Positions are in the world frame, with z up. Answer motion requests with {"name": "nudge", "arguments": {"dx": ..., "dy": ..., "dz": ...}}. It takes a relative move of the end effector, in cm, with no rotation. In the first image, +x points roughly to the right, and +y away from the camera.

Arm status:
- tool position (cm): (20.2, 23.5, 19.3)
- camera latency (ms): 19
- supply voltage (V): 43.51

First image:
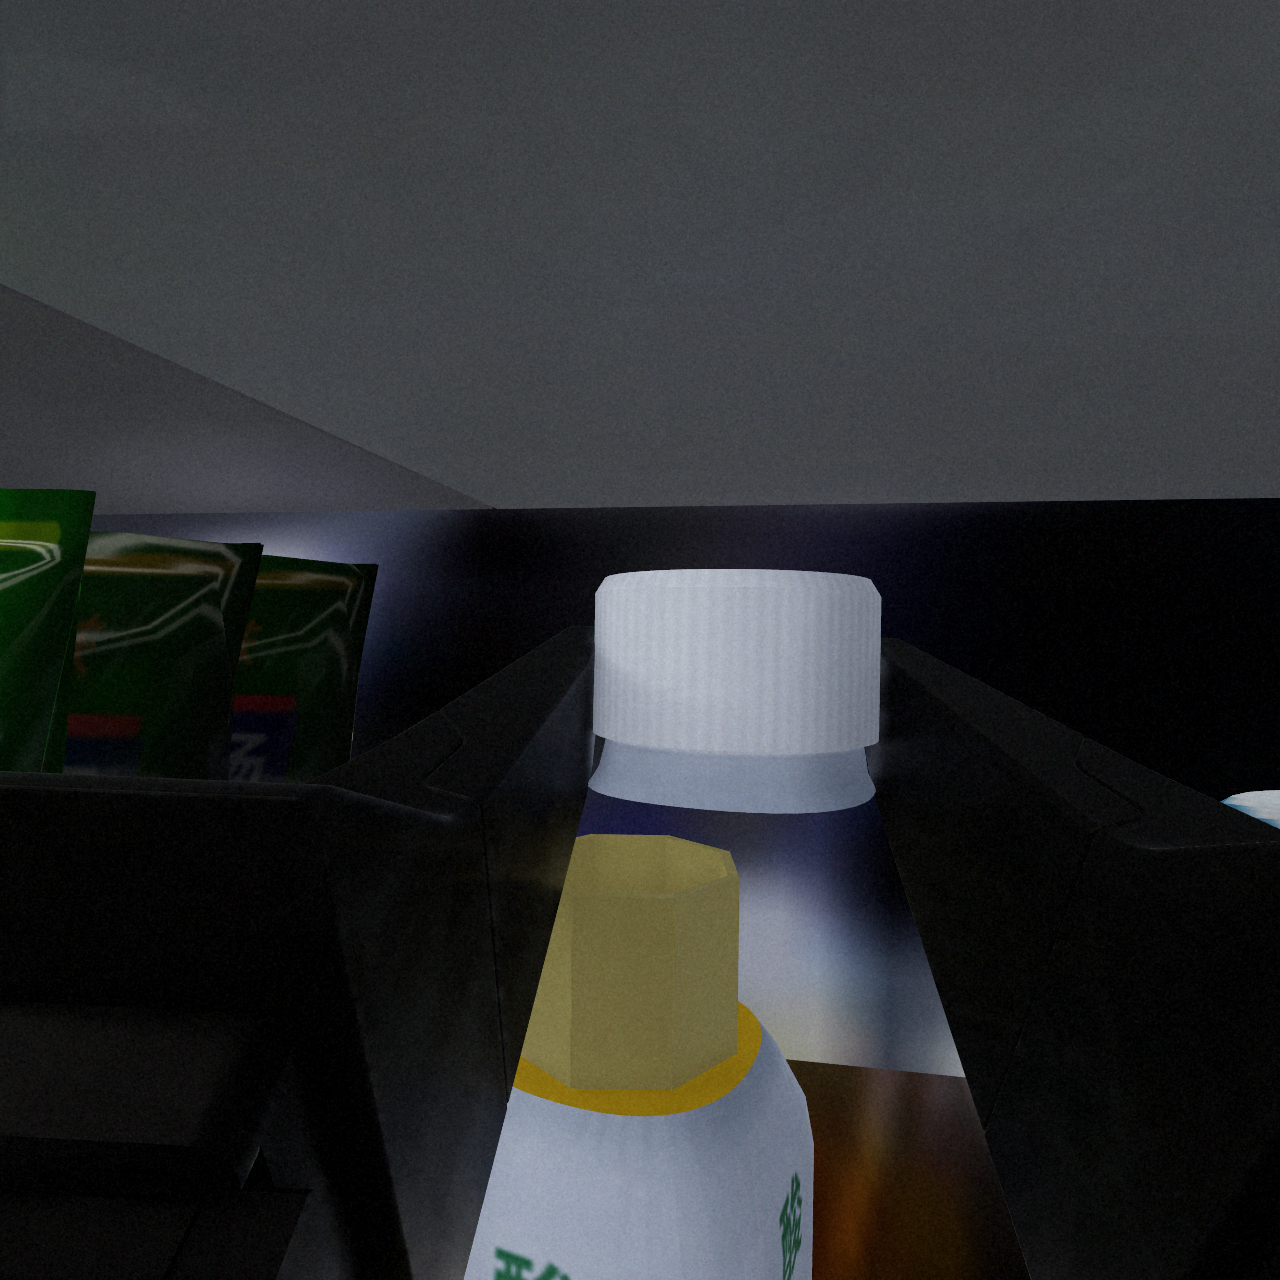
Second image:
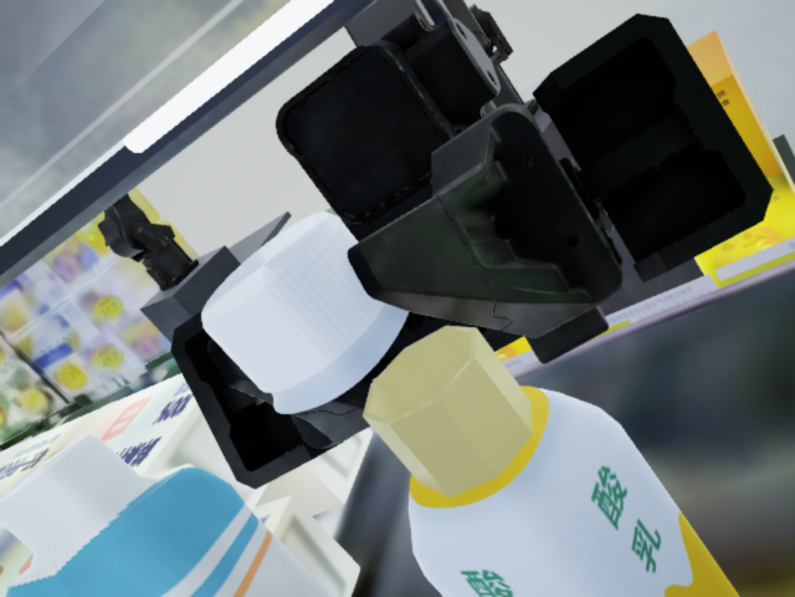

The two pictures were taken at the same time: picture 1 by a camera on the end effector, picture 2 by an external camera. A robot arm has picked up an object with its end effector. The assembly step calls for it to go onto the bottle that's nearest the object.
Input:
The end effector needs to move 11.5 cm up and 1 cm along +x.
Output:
{"name": "nudge", "arguments": {"dx": 1.0, "dy": 0.0, "dz": 11.5}}

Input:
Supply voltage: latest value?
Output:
43.51 V

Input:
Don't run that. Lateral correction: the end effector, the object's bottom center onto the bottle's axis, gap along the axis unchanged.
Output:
{"name": "nudge", "arguments": {"dx": -1.4, "dy": 0.4, "dz": 0.0}}
